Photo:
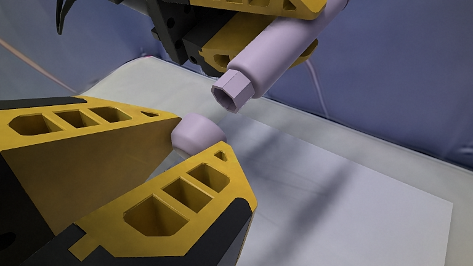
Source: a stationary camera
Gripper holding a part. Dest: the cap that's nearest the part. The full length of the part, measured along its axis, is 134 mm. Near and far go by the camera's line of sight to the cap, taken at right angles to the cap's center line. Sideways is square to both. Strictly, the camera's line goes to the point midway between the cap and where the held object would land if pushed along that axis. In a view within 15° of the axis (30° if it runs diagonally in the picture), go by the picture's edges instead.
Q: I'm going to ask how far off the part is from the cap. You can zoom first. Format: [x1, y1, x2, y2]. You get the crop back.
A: [150, 0, 320, 170]
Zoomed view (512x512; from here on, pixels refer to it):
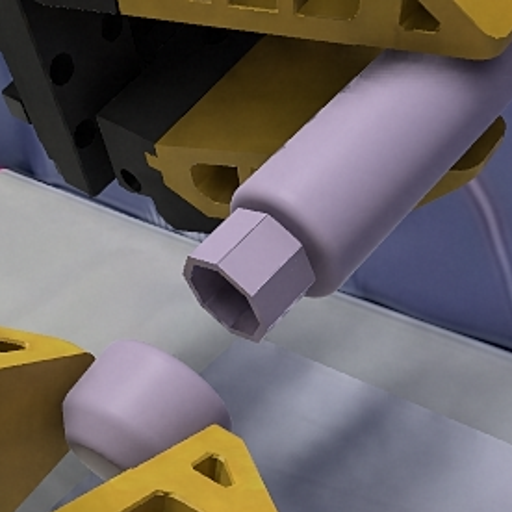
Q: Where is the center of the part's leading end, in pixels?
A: (224, 301)
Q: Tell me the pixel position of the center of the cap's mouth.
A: (174, 386)
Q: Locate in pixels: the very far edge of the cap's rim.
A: (162, 401)
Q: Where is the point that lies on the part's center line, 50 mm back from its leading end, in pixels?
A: (417, 106)
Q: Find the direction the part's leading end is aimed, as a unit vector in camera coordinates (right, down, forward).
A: [-0.64, 0.70, -0.32]
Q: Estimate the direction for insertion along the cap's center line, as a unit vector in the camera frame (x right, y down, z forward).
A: [-0.54, 0.76, -0.38]
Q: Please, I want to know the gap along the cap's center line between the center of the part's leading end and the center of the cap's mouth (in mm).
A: 14.7 mm
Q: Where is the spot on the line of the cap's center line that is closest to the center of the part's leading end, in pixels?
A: (231, 312)
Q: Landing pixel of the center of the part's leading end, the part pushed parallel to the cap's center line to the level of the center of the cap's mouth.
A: (166, 374)
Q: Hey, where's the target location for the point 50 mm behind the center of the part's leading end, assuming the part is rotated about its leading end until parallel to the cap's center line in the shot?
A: (385, 95)
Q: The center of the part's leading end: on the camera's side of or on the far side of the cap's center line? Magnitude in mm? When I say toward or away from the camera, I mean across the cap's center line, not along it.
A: camera's side, 1.7 mm
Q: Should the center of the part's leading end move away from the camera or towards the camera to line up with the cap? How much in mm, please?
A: away, 1.7 mm
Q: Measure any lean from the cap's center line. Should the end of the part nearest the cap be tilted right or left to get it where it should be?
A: right
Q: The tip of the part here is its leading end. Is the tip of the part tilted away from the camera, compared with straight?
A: Yes
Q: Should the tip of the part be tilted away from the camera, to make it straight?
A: No
